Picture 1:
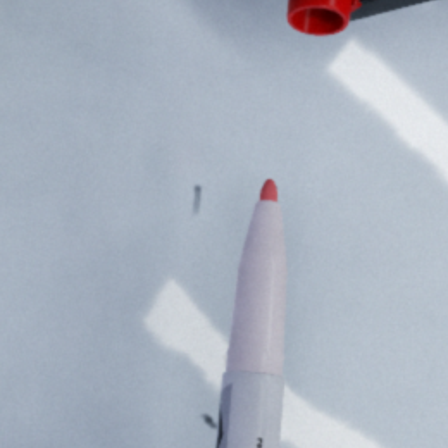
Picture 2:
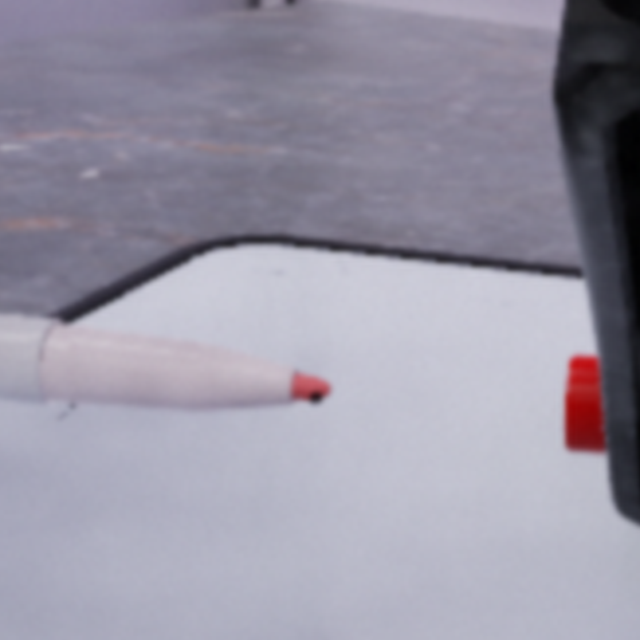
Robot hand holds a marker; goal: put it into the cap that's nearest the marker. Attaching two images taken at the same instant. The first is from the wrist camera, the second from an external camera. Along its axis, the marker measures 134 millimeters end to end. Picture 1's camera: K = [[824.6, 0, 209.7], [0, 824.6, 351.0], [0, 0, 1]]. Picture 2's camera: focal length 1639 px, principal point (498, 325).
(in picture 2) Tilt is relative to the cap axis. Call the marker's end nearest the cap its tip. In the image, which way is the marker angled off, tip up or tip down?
Tip down

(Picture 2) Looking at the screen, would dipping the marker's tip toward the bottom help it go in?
No

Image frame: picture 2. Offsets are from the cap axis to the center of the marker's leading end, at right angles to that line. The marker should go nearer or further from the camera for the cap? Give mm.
Nearer, 5.0 mm.

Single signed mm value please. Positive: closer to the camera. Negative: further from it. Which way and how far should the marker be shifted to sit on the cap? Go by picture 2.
5.0

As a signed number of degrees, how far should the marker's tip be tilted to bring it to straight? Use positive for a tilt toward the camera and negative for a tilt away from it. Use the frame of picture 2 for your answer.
+2°
